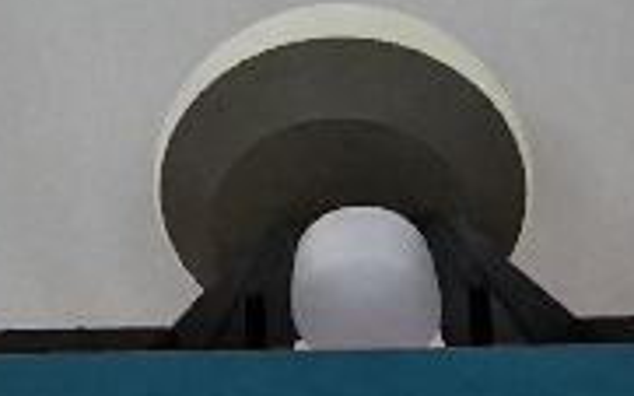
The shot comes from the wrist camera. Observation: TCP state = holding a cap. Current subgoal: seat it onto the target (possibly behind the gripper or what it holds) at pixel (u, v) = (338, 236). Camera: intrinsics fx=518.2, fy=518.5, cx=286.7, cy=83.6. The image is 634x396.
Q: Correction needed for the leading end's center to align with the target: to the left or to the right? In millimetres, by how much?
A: left, 5 mm

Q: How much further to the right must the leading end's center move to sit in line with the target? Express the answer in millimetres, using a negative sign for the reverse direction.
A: -5

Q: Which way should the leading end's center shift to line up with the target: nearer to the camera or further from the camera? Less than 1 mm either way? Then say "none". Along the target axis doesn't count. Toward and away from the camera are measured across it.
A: further

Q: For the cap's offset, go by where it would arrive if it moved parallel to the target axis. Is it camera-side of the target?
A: Yes.

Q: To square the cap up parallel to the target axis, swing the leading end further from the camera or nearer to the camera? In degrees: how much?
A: nearer, 5°

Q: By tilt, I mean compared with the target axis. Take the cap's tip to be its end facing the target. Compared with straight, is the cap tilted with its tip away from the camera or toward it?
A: It's tilted with its tip away from the camera.
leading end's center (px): [362, 263]
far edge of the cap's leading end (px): [365, 319]
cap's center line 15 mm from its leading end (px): [365, 309]
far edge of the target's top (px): [345, 336]
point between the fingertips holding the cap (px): [362, 274]
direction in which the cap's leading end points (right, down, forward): [0.09, -0.30, 0.95]
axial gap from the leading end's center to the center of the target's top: 16 mm
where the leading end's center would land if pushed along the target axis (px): [358, 220]
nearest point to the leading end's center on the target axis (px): [340, 281]
